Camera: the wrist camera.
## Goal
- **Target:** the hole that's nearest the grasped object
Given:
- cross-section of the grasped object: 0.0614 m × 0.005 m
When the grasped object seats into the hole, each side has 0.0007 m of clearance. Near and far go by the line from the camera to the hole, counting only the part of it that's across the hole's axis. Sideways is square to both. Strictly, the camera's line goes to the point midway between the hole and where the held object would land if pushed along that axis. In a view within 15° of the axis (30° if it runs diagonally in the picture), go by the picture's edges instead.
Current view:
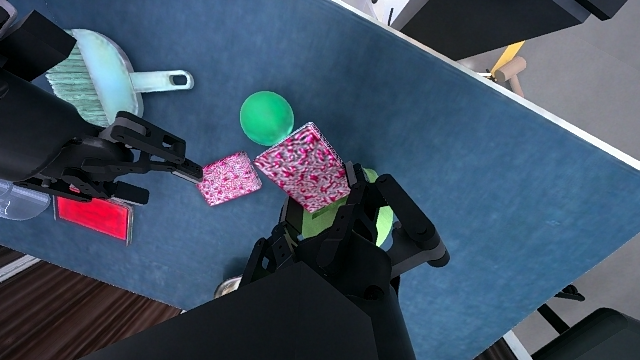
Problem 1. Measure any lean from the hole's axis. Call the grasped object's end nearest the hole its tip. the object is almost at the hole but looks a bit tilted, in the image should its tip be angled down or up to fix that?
its tip should be angled up.

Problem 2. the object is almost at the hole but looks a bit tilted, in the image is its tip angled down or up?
its tip is angled down.

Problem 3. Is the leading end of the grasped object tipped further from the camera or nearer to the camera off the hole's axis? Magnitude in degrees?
nearer, 4 degrees

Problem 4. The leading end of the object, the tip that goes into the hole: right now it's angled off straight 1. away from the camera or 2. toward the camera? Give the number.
2

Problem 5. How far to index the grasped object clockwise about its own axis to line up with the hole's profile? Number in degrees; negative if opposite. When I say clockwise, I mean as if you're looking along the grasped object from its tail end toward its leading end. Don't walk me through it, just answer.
-3

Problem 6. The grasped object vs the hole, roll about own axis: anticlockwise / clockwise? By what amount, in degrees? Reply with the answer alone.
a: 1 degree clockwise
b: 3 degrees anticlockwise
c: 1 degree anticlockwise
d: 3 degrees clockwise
d

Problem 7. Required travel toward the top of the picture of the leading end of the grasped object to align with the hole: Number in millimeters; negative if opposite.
-2.7

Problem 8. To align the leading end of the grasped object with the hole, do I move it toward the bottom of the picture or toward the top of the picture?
down

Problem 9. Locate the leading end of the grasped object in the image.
(335, 200)

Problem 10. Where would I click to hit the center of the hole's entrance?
(335, 203)

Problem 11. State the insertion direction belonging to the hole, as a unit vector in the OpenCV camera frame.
[0.54, 0.51, 0.66]

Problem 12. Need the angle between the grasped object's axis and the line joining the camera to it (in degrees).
45 degrees

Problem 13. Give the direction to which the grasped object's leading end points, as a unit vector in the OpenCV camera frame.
[0.54, 0.57, 0.61]

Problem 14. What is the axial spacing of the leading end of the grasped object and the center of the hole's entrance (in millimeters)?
2.5 mm

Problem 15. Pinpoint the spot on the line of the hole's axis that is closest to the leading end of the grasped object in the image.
(334, 202)

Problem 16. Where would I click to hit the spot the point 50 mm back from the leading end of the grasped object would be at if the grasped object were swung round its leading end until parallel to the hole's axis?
(307, 175)

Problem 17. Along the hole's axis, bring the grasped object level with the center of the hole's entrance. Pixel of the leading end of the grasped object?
(336, 201)
